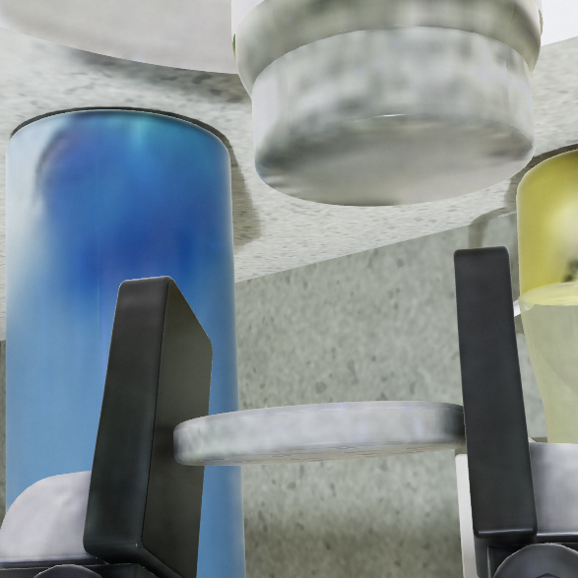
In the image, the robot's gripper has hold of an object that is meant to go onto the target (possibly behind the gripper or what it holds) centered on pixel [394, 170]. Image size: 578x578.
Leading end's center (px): (322, 417)
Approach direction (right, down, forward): [-0.05, -0.99, 0.14]
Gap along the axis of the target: 35.8 mm
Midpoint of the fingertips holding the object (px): (321, 292)

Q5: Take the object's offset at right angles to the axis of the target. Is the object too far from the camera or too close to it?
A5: Too close to the camera, by 7.3 mm.

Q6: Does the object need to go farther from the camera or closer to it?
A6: Farther from the camera, by 7.3 mm.
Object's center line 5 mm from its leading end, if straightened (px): (324, 455)

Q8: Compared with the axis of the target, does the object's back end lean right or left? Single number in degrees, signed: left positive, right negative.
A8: -1

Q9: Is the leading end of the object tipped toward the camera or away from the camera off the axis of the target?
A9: Away

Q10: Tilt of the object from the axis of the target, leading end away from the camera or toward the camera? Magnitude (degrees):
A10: Away, 3 degrees
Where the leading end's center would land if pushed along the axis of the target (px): (309, 159)
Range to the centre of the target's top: 12.9 cm
